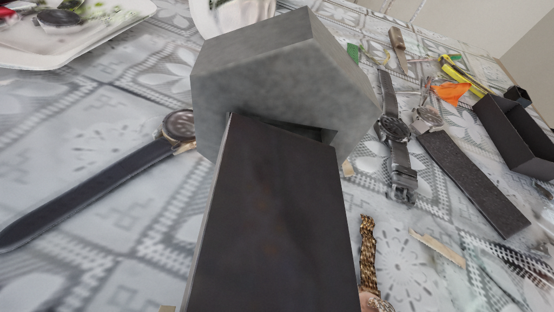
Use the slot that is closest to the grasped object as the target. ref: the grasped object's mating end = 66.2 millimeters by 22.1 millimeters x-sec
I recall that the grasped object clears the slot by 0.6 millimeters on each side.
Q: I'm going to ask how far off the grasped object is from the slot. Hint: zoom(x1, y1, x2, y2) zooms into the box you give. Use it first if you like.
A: zoom(120, 22, 410, 312)
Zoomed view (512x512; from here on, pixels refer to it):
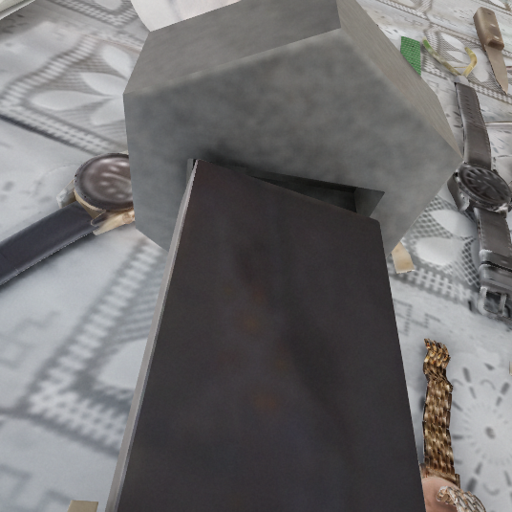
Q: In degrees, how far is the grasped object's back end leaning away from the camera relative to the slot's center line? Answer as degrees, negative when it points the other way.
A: 0
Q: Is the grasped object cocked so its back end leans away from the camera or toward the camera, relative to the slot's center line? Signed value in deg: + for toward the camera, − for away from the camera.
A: 0
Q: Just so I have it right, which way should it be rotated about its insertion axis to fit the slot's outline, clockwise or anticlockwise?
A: Anticlockwise
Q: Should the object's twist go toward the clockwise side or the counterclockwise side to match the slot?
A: counterclockwise
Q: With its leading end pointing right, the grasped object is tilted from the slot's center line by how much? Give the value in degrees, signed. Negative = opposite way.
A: +2
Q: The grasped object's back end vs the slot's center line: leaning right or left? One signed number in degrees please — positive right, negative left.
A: -2
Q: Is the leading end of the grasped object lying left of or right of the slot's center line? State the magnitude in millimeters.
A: 0.3 mm left
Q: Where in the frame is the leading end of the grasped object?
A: [281, 210]
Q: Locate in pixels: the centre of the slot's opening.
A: [282, 199]
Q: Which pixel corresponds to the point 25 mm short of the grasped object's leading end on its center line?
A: [278, 272]
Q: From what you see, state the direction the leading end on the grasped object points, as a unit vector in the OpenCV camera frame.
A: [0.05, -0.80, 0.60]
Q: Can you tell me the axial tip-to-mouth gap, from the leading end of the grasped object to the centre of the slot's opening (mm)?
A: 5.2
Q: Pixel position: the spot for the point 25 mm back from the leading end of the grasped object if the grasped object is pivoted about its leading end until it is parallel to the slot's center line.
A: [281, 271]
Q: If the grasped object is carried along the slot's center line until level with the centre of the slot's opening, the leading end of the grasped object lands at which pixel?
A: [281, 199]
